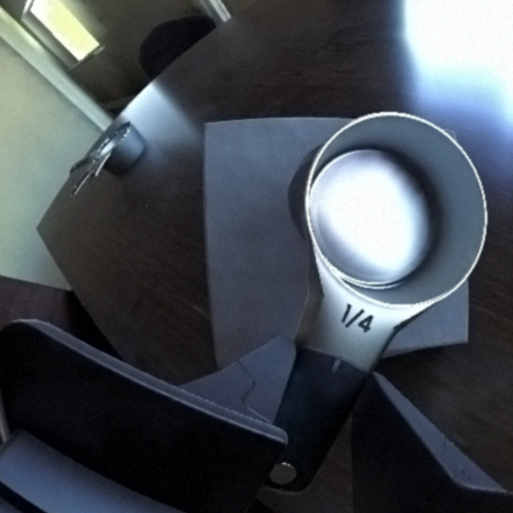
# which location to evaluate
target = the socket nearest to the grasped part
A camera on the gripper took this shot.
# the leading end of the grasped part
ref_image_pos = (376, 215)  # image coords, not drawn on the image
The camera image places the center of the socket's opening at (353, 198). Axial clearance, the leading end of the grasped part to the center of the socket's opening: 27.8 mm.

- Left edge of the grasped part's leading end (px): (301, 212)
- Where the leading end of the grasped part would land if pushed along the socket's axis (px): (355, 226)
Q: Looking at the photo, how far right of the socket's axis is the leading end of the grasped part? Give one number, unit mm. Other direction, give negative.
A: 1
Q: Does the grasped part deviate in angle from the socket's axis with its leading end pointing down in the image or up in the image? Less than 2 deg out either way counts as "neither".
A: Up
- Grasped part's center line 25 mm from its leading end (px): (406, 208)
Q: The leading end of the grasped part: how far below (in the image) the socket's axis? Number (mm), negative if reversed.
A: 13
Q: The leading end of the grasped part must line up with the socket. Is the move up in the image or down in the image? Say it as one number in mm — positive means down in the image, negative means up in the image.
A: -13
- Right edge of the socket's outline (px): (412, 203)
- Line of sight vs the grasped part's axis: 22 deg
